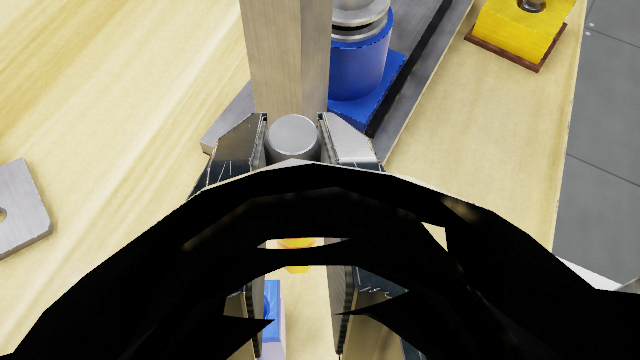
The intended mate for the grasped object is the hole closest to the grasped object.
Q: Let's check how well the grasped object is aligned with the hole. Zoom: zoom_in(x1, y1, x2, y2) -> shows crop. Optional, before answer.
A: zoom_in(200, 170, 390, 360)
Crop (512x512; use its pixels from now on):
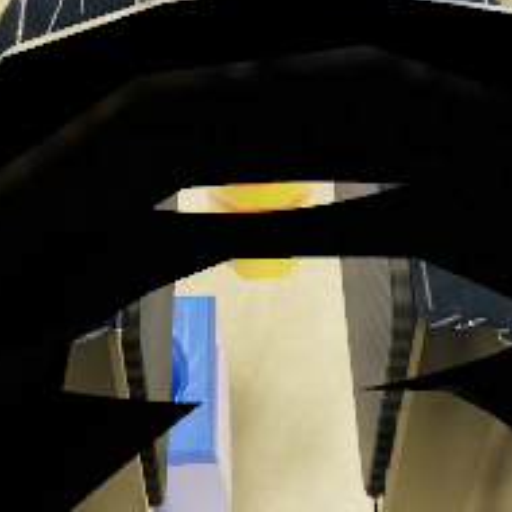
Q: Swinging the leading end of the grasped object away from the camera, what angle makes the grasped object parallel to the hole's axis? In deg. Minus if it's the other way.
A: 0.7
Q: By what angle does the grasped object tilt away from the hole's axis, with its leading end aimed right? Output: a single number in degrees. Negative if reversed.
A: -0.4
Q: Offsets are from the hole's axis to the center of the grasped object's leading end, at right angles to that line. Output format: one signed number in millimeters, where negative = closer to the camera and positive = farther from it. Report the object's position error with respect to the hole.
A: 2.5
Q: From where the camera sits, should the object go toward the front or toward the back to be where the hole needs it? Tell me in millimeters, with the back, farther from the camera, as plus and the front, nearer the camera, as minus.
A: -2.5 mm
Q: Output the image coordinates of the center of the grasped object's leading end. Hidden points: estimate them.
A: (262, 234)
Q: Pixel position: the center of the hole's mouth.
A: (130, 374)
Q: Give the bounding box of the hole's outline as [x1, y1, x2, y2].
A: [77, 323, 183, 429]
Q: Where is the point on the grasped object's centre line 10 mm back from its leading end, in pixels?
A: (260, 200)
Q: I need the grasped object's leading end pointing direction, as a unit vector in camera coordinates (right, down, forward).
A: [-0.03, 0.52, 0.85]
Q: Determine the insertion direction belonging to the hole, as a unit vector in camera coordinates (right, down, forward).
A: [-0.02, 0.51, 0.86]
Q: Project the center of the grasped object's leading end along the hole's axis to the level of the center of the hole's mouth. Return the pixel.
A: (267, 322)
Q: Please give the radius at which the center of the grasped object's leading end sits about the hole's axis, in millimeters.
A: 20.5 mm
